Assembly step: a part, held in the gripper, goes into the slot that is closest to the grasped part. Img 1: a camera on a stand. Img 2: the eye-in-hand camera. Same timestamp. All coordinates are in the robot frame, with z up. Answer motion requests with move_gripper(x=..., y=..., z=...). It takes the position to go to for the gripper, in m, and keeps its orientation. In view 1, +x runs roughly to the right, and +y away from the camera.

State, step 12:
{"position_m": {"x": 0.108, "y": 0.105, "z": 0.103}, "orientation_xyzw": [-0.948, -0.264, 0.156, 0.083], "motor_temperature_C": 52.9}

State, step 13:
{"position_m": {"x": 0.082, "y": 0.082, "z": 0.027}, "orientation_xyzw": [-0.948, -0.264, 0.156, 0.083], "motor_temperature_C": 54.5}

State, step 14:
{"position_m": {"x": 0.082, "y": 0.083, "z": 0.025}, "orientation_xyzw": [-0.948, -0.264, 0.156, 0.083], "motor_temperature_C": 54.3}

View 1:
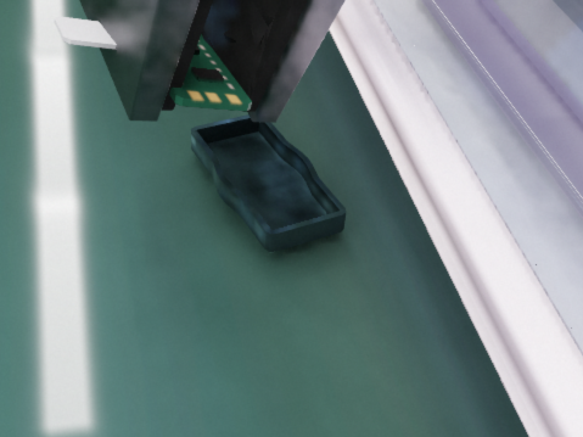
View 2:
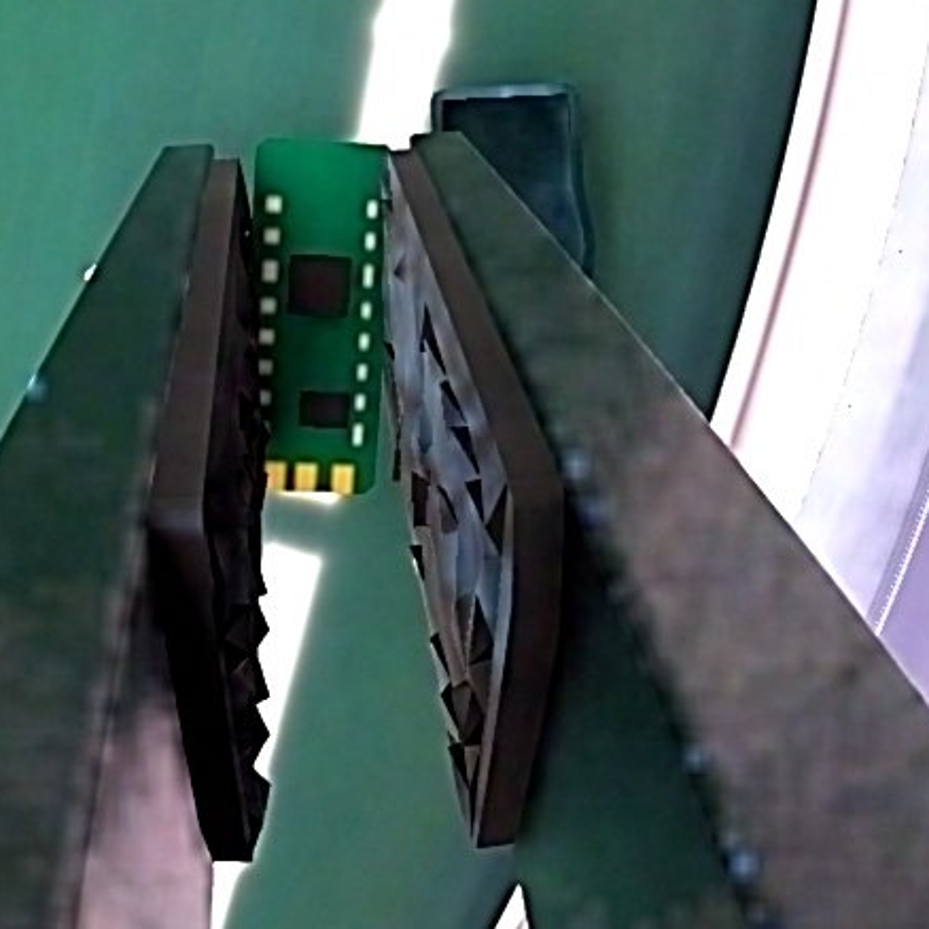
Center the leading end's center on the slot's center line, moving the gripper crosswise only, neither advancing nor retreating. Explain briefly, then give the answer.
Now at {"x": 0.082, "y": 0.083, "z": 0.025}
Move by {"x": 0.012, "y": 0.009, "z": 0.000}
x: 0.082 + 0.012 = 0.094
y: 0.083 + 0.009 = 0.092
z: 0.025 + 0.000 = 0.025
Answer: move_gripper(x=0.094, y=0.092, z=0.025)

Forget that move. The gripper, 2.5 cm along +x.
move_gripper(x=0.107, y=0.083, z=0.025)

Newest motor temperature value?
54.3 C
